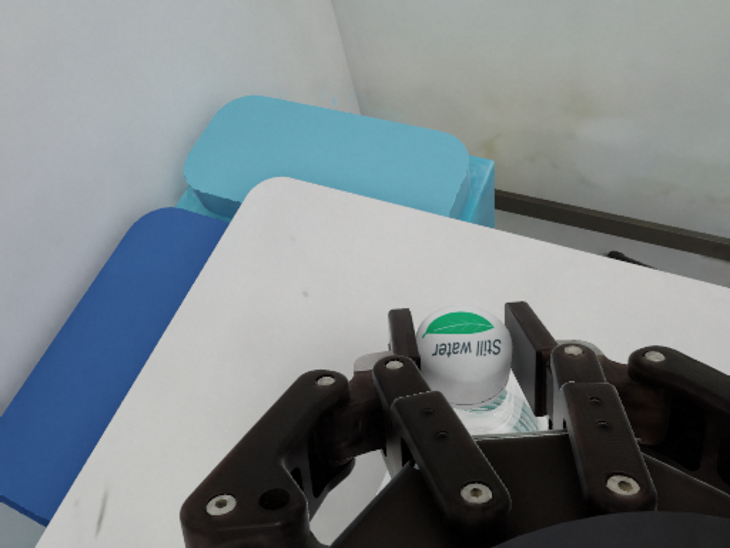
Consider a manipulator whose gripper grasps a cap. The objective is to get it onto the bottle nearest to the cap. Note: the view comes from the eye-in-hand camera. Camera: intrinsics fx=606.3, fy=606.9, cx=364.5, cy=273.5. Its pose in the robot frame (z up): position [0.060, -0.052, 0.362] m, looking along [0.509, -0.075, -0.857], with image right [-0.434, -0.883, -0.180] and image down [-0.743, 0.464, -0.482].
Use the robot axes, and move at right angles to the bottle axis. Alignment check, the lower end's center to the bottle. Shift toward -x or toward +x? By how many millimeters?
4 mm -x
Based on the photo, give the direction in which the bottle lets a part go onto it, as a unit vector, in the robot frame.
[0.00, 0.00, -1.00]
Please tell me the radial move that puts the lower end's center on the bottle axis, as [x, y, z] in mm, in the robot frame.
[-4.3, -3.8, 0.0]
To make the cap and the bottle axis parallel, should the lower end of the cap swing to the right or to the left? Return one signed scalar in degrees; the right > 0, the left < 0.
6.8
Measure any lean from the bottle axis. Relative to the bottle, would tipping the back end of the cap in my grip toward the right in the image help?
No
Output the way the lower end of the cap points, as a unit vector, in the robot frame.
[-0.16, 0.21, -0.96]
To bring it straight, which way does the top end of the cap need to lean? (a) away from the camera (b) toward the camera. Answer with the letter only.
b
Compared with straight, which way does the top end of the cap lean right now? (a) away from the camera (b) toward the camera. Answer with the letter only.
a
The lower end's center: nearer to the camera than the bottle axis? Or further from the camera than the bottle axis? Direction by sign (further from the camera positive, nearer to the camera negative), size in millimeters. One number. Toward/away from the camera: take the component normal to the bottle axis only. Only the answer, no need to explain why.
2
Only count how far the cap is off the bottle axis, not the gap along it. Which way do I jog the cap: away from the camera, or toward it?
toward
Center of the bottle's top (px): [477, 382]
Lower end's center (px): [460, 368]
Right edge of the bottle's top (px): [514, 380]
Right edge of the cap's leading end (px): [509, 367]
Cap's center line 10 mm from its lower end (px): [462, 350]
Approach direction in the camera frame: [0.18, 0.48, 0.86]
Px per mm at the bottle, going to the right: 2.9
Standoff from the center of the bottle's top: 10 mm
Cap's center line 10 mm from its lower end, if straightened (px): [459, 357]
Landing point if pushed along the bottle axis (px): [461, 377]
